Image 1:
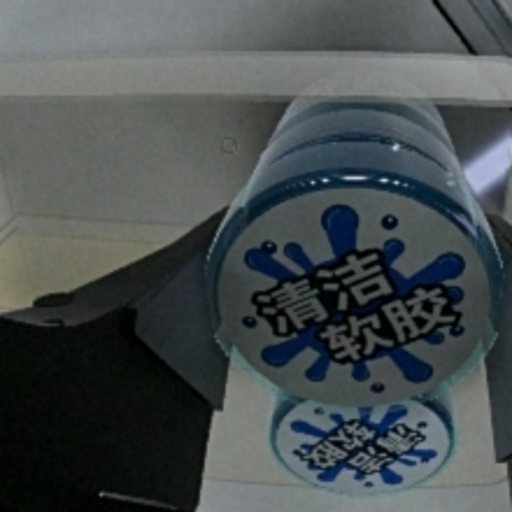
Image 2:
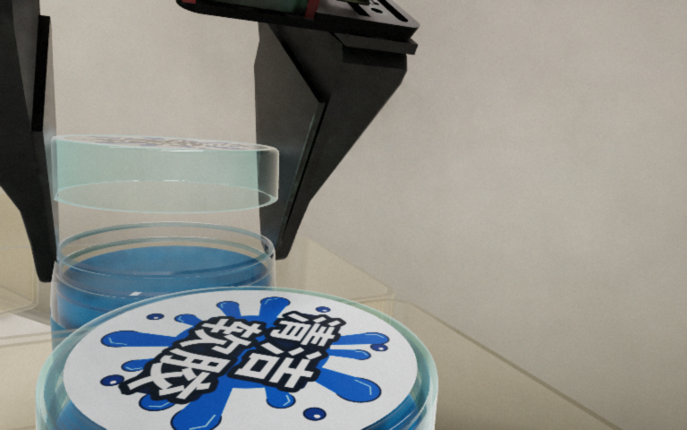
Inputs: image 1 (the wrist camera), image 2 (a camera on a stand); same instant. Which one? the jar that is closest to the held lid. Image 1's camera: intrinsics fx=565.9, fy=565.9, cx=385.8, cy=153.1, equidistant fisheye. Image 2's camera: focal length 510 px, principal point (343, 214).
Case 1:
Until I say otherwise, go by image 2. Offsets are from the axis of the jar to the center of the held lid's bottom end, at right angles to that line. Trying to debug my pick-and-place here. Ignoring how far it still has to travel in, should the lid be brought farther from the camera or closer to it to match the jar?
Closer

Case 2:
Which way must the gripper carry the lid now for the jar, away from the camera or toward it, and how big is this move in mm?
Toward the camera, 3.1 mm.
